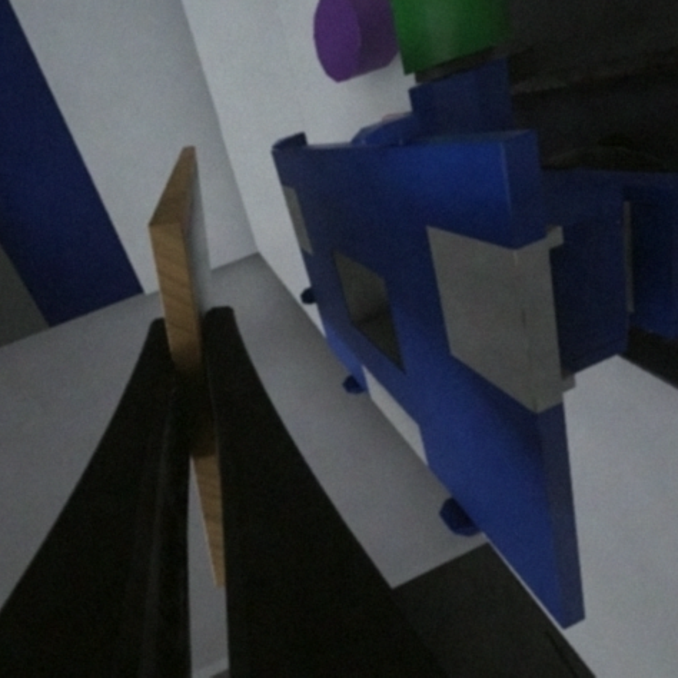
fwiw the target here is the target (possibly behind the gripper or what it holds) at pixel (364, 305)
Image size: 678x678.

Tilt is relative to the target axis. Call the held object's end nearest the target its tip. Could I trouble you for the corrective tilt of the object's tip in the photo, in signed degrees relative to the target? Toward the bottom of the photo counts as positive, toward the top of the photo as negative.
-14°

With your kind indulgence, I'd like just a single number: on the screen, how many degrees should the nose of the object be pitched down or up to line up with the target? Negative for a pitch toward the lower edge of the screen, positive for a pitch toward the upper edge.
+14°

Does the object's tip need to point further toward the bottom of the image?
No

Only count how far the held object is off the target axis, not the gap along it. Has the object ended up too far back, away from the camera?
Yes

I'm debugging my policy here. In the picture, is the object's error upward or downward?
Upward

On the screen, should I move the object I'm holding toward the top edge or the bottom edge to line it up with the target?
bottom

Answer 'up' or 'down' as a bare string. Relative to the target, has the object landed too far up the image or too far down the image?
up
